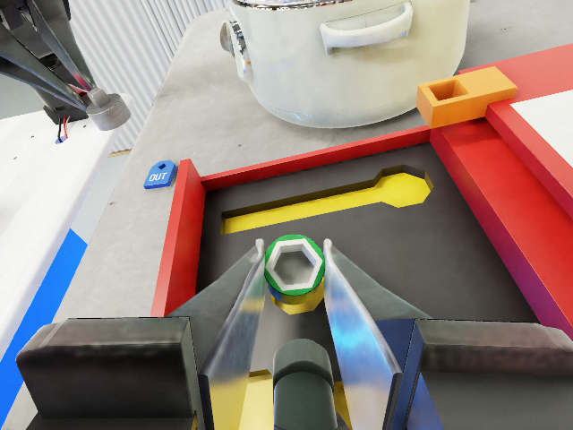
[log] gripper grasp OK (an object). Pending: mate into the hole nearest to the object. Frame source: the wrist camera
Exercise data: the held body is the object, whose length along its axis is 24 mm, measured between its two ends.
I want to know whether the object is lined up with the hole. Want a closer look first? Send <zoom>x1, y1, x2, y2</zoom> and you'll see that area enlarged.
<zoom>230, 200, 370, 340</zoom>
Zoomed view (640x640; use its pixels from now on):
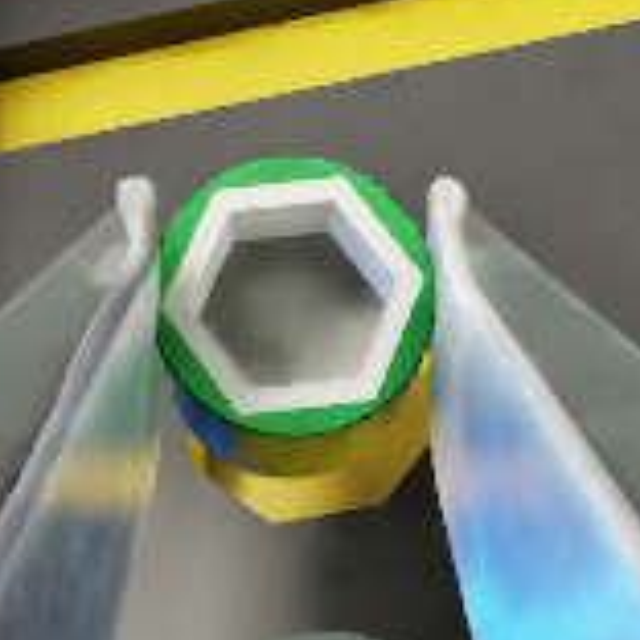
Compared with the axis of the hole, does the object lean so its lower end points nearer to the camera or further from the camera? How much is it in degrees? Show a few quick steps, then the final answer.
Lower end at (287,355)
20 mm back along its center line: (291,304)
If it were straight, that would be at (238,231)
The difference has a component of 76.4 px nearer to the camera
At about 10.23 px/mm, that's 76.4 / 10.23 = 7.5 mm
Its top leans asin(7.5 / 20) = 22° that way, so its lower end points further from the camera
Final answer: further, 22°
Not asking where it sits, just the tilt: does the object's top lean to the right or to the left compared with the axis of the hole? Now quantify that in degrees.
right, 5°
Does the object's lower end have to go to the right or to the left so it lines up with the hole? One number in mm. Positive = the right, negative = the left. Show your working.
Lower end at (287,355), hole at (312,394)
Gap along the axis ≈ 8.2 mm
Pushed straight in, it lands at (305,399)
Its miss has a component of 8.1 px to the left
Scale that way ≈ 10.63 px/mm
Offset = 8.1 / 10.63 = 0.8 mm
Final answer: +0.8
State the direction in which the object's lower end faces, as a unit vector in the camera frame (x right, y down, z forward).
[0.00, 0.37, 0.93]
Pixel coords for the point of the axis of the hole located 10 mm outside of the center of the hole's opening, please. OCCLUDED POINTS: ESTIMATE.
(291,340)
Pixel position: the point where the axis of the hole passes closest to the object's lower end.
(295,351)
